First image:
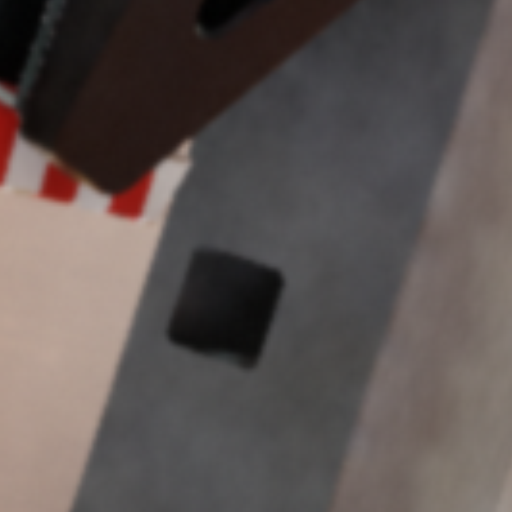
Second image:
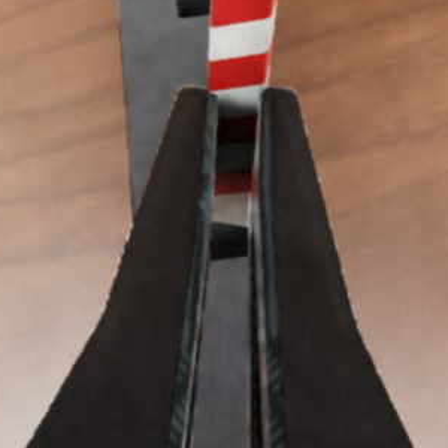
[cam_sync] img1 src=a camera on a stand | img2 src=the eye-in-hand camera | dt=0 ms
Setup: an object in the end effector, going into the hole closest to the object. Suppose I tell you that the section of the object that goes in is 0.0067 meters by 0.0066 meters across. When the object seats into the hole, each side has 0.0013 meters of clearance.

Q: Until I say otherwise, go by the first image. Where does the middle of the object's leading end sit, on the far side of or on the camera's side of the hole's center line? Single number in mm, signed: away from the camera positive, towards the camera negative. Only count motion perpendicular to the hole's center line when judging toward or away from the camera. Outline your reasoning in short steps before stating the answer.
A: The first image: leading end at [148, 173], hole at [225, 307]
The second image: leading end at [230, 205], hole at [230, 232]
Let g be the gap along the axis, d the offset away from the first image's camera, and s the offset downward in the first image
s ≈ -9.7 mm
In the first image it looks 8.6 mm out along the axis: 0.39 g + 0.92 d + 0.03 s = 8.6
In the second image it looks 3.7 mm out along the axis: 0.51 g + 0.08 d + 0.86 s = 3.7
Solving: g = 23.7 mm, d = -0.4 mm
Answer: -0.4
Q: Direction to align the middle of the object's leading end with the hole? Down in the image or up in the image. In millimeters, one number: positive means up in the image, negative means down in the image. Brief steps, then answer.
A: Leading end at [148, 173], hole at [225, 307]
Gap along the axis ≈ 23.9 mm
Pushed straight in, it lands at [255, 202]
Its miss has a component of 108.8 px up in the image
Scale that way ≈ 11.2 px/mm
Offset = 108.8 / 11.2 = 9.7 mm
Answer: -9.7
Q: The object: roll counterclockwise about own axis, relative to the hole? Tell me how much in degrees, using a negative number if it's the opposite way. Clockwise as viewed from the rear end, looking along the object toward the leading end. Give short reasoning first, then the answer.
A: Across its leading end, its midline runs from [128, 206] to [168, 140]
Matched to the hole, that would run from [136, 210] to [160, 135]
So it's rolled about 16° clockwise
Answer: -16
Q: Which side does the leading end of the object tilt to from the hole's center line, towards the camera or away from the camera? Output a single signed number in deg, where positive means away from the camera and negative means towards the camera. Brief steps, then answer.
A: If it were straight, the object would be seen about 25° from end-on
It's seen about 30° from end-on
Its rear end leans 30 - 25 = 5° away from the camera, so its leading end points towards the camera
Answer: -5
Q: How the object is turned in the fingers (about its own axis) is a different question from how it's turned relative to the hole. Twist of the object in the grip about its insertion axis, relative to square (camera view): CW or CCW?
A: CW
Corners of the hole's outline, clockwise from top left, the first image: [196, 242], [286, 273], [254, 372], [164, 340]
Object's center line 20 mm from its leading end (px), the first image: [25, 141]
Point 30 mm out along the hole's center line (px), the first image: [86, 278]
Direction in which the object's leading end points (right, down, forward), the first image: [0.44, 0.10, 0.89]
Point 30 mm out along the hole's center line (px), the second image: [217, 123]
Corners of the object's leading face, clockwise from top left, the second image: [211, 182], [257, 190], [250, 229], [202, 221]
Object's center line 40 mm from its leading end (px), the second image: [244, 5]
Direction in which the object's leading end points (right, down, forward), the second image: [-0.01, 0.59, 0.81]
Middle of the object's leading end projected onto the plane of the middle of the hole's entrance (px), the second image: [239, 286]
